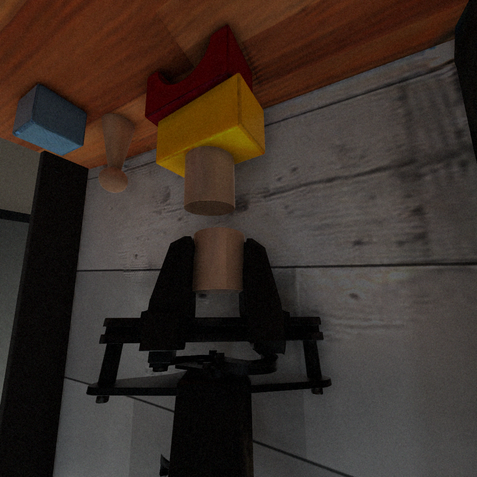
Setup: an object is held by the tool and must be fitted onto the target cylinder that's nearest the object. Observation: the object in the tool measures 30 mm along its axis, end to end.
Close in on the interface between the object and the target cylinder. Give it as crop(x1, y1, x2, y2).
crop(150, 160, 310, 320)
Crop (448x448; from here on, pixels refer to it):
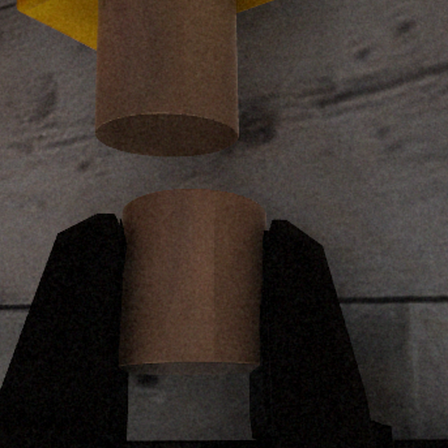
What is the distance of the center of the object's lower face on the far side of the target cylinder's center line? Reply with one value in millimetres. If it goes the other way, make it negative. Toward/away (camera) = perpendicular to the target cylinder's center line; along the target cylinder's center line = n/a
2
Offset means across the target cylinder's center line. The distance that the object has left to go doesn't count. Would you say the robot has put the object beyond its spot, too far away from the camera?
Yes
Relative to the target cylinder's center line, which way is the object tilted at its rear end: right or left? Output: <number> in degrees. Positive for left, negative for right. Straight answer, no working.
1
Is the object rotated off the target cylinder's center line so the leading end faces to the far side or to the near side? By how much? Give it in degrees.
Far side, 10°
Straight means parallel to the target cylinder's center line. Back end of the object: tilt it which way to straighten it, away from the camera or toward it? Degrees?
Away from the camera, 10°
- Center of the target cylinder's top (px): (167, 138)
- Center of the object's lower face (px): (195, 215)
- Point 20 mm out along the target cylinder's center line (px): (166, 236)
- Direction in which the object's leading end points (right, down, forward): [-0.02, -0.94, 0.33]
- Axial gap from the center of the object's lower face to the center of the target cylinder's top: 15 mm
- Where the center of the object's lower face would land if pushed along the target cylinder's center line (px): (195, 142)
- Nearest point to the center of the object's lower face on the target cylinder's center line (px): (166, 213)
